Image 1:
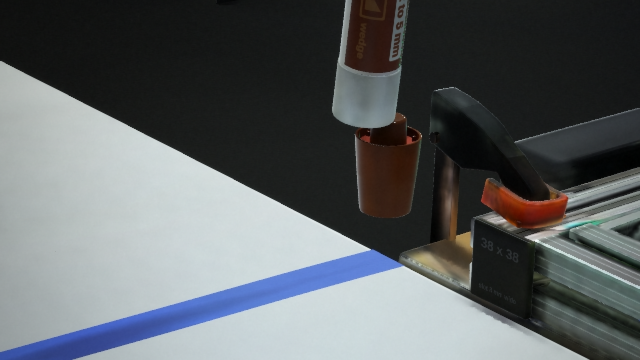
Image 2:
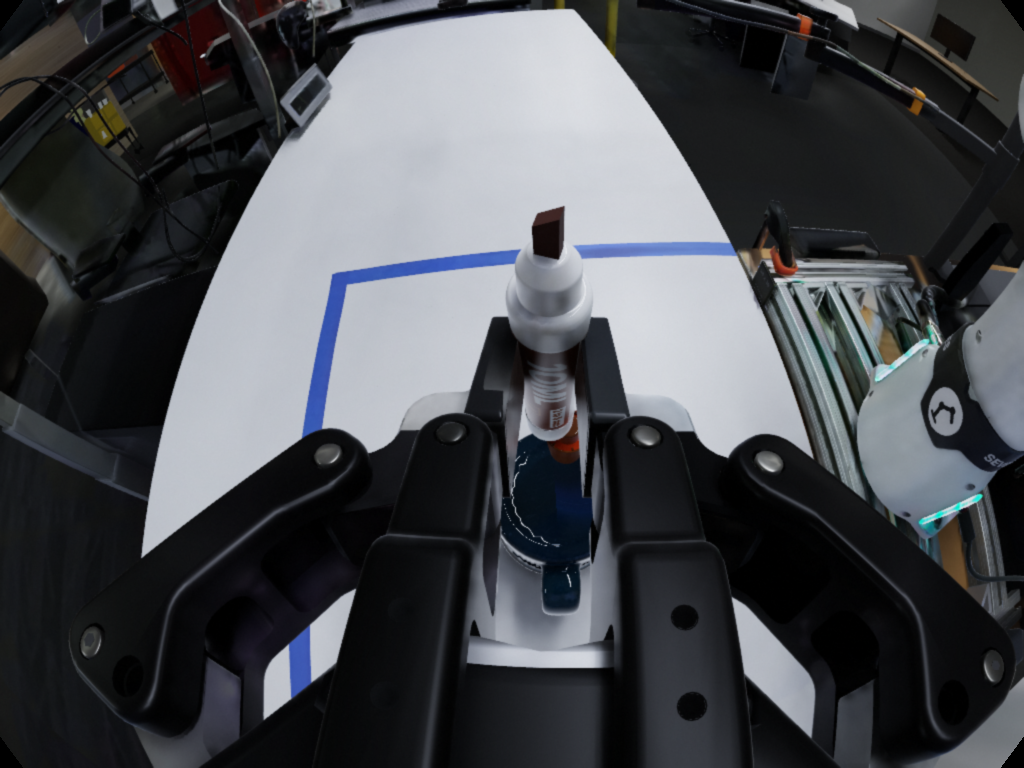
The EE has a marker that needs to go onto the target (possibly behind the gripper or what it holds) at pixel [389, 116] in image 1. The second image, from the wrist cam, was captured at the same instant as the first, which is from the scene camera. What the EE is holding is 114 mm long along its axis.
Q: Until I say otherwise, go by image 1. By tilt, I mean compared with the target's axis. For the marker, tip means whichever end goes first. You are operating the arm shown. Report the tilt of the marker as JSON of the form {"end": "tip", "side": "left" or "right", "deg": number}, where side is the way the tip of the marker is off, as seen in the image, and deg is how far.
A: {"end": "tip", "side": "left", "deg": 4}
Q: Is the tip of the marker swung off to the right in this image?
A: No.
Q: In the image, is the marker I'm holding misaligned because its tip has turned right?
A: No
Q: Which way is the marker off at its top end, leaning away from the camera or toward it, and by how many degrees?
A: Toward the camera, 6°
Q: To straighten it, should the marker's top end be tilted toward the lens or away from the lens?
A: Away from the lens, 6 degrees.
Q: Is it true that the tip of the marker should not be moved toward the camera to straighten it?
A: No
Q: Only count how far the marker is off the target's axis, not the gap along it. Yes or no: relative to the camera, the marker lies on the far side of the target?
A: No
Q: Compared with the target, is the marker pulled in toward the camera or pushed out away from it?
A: Pulled in
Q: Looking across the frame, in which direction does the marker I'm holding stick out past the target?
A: To the left.
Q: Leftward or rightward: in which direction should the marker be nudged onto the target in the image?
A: Rightward
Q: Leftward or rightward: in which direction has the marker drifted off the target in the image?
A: Leftward
